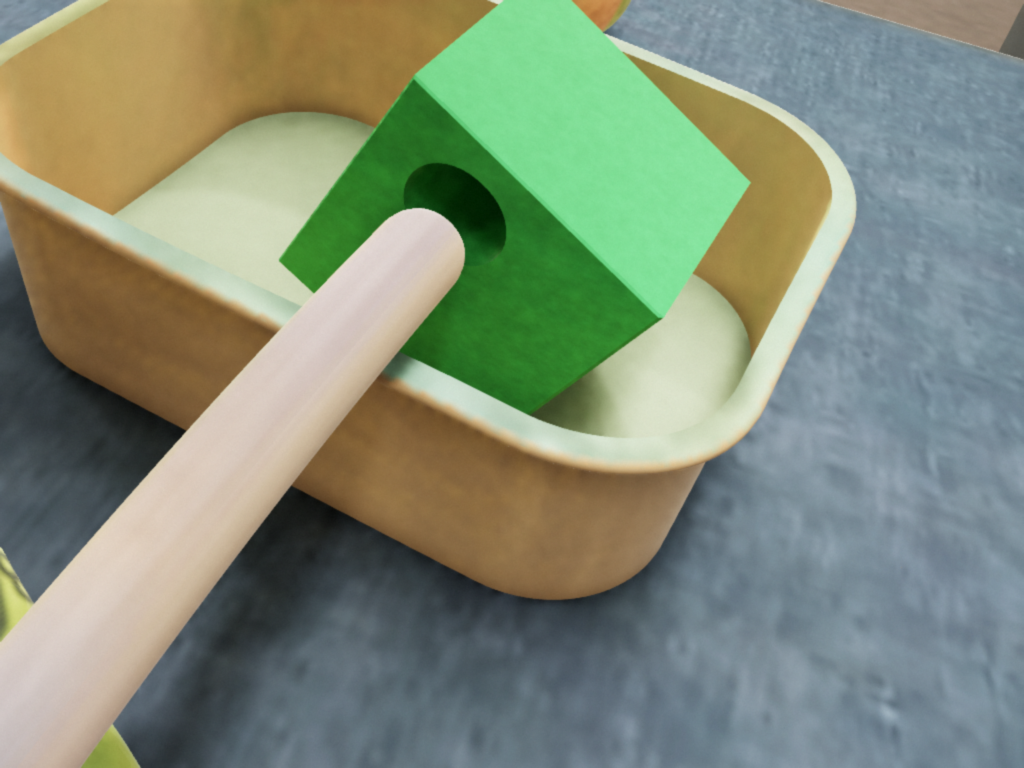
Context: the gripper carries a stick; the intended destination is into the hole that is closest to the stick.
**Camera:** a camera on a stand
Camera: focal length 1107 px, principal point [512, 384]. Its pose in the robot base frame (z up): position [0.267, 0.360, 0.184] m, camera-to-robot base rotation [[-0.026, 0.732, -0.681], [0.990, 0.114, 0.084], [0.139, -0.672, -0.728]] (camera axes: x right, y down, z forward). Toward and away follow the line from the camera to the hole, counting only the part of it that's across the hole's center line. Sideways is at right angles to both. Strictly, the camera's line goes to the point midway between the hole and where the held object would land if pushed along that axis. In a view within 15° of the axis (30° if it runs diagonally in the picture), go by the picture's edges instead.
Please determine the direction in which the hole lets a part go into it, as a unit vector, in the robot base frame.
[-0.90, 0.44, 0.00]
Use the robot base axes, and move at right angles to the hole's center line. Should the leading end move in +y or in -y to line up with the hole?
-y
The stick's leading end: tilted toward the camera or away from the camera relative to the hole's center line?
Away
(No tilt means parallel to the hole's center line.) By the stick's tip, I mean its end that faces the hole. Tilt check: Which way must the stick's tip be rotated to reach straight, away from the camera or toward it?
The tip must be rotated 3.8° toward the camera.
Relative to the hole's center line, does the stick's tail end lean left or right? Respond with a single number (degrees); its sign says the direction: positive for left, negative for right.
-2.7
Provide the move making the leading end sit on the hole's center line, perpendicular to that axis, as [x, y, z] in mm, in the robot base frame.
[-0.9, -1.8, -3.9]
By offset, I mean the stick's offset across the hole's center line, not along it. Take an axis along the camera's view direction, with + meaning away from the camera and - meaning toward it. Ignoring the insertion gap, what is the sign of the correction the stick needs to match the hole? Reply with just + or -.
+
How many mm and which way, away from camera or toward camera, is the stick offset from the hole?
4.4 mm toward the camera.
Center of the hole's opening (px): [454, 216]
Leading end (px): [432, 237]
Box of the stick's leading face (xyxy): [398, 203, 468, 270]
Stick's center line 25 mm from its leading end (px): [360, 324]
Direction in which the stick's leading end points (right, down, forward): [0.39, -0.61, 0.69]
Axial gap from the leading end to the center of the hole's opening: 11.6 mm
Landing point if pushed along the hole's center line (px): [466, 202]
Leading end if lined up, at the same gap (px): [420, 250]
